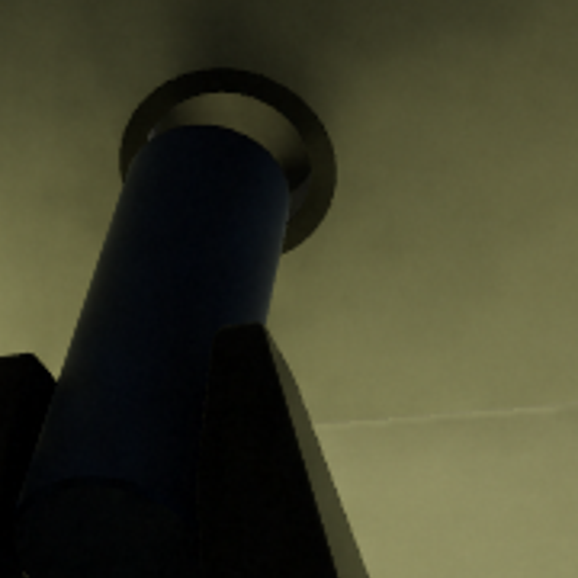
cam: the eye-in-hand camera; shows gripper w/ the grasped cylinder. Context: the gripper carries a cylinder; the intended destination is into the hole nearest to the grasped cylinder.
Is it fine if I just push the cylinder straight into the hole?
Not yet. Tilt the cylinder's rear end 2.9° to the left and 5.5° toward the viewer, pivoting on its leading end. Shift the cylinder 1 mm to the right and 2 mm away from the viewer. Then guide it straight in.

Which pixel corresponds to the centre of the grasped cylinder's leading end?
(207, 192)

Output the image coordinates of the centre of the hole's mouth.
(226, 170)

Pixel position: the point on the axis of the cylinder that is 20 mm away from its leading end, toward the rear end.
(173, 320)

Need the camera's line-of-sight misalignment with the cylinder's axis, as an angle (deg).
35.3°

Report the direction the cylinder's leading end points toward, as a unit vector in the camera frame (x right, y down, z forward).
[0.22, -0.66, 0.72]

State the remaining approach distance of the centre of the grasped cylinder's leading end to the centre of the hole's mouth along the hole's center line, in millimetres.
8 mm

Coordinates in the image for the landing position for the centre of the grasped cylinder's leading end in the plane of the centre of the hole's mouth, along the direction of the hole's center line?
(221, 153)

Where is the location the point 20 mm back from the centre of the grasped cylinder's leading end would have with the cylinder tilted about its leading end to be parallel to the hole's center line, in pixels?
(168, 300)
